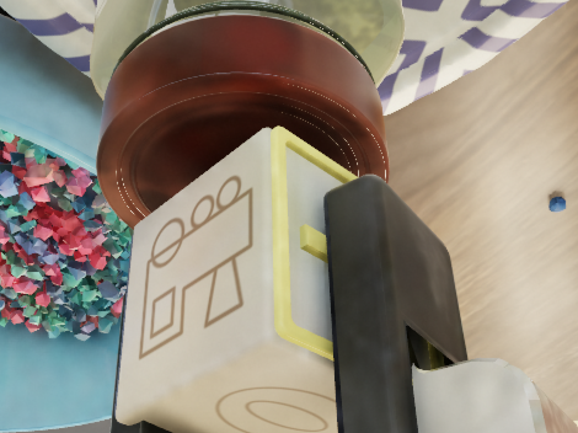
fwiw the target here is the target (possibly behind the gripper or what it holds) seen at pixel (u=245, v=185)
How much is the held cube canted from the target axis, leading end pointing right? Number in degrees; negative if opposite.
-1

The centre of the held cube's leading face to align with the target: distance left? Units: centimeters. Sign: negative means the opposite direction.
0.50

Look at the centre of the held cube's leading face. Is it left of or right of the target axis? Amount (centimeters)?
0.50 cm right

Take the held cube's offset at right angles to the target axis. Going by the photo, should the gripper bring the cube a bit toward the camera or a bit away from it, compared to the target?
A bit away from the camera, 2.4 mm.

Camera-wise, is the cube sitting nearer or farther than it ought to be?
nearer

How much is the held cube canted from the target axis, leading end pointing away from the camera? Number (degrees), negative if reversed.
0

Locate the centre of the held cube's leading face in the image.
(279, 222)

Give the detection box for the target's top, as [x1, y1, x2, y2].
[95, 74, 390, 267]

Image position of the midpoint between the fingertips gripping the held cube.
(285, 262)

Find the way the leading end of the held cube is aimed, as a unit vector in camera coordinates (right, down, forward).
[-0.05, -0.84, 0.55]

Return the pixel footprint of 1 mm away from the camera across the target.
4.3

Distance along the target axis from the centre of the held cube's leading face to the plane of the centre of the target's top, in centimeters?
0.89 cm

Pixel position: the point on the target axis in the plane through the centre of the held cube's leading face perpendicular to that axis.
(244, 232)

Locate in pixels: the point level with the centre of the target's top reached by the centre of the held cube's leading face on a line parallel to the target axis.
(278, 175)
